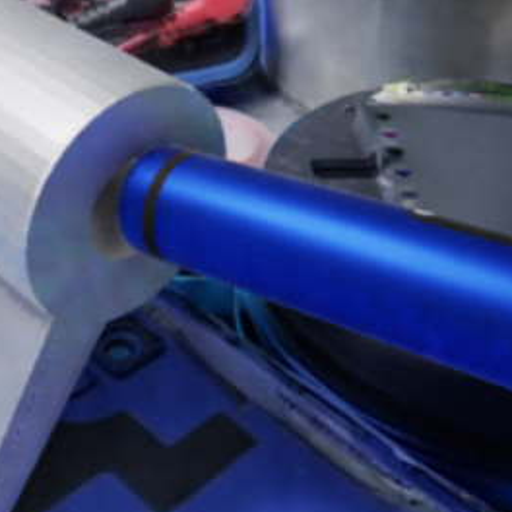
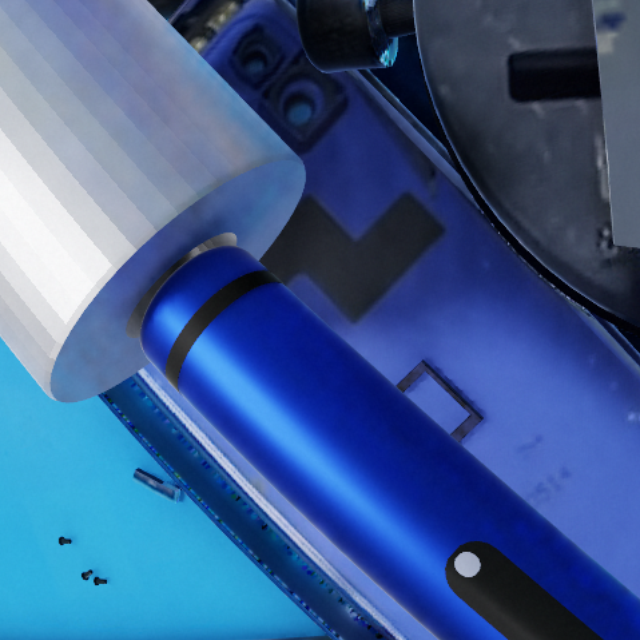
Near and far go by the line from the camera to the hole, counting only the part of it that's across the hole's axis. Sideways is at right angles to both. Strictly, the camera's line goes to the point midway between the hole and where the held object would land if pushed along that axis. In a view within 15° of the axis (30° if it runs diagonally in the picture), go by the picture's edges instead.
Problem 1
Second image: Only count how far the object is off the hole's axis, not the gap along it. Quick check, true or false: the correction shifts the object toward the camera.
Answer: False
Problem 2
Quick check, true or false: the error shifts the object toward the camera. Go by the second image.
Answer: True
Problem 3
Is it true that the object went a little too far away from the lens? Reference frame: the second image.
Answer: No
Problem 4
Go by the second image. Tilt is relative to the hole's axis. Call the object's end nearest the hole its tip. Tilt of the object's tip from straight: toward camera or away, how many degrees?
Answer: Away, 12°
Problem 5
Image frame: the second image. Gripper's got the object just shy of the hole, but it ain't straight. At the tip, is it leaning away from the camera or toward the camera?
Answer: Away
